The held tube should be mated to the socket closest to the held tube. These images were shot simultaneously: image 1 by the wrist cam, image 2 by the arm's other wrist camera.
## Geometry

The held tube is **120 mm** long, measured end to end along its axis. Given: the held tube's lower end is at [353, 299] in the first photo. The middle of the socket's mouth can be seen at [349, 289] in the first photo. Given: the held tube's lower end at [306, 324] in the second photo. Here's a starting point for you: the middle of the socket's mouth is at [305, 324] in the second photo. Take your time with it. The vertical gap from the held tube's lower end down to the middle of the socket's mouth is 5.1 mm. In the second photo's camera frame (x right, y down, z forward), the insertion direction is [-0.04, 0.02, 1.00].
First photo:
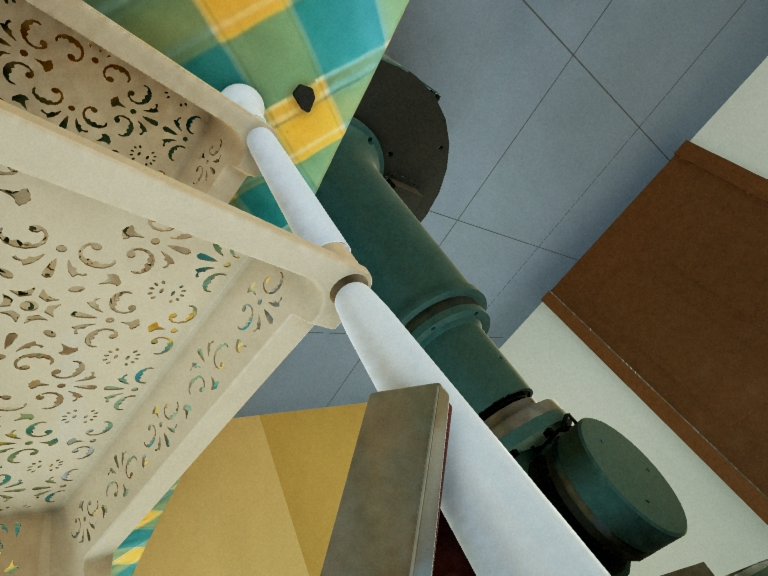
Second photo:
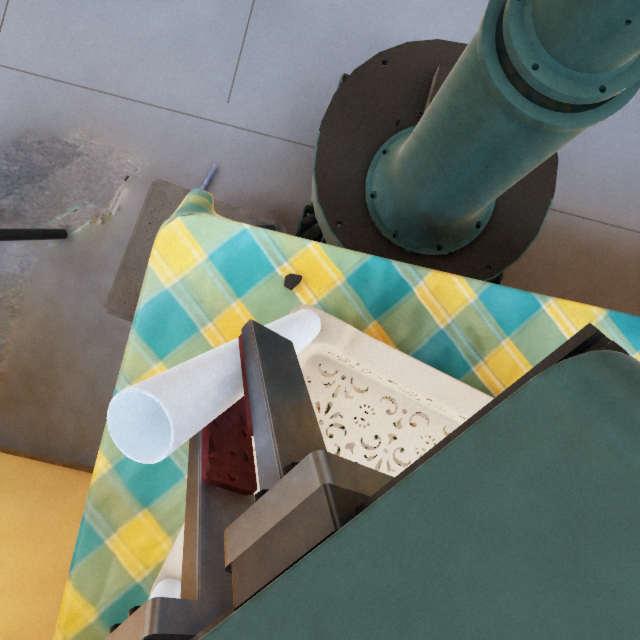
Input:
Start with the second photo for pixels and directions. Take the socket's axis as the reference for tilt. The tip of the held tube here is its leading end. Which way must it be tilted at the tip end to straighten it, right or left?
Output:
left
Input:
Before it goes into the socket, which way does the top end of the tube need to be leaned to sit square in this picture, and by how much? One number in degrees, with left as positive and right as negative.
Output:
-18°
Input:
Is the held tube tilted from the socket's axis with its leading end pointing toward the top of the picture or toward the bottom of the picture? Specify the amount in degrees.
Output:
11° up
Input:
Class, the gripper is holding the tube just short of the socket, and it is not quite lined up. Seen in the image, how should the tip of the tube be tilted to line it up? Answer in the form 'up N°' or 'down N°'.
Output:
down 11°
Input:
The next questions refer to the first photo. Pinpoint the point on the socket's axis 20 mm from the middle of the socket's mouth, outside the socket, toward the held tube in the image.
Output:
[371, 326]
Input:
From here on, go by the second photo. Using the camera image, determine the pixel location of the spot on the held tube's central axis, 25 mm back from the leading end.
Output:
[289, 335]
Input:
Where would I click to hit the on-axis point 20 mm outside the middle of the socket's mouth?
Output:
[305, 324]
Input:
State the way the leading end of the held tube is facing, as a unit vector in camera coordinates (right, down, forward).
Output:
[0.28, -0.18, 0.94]
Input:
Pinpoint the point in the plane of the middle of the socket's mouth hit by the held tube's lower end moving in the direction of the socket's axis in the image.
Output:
[306, 324]
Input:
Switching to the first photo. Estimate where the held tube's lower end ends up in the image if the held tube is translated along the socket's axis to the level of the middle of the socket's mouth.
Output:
[348, 291]
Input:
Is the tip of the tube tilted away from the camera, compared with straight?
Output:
Yes
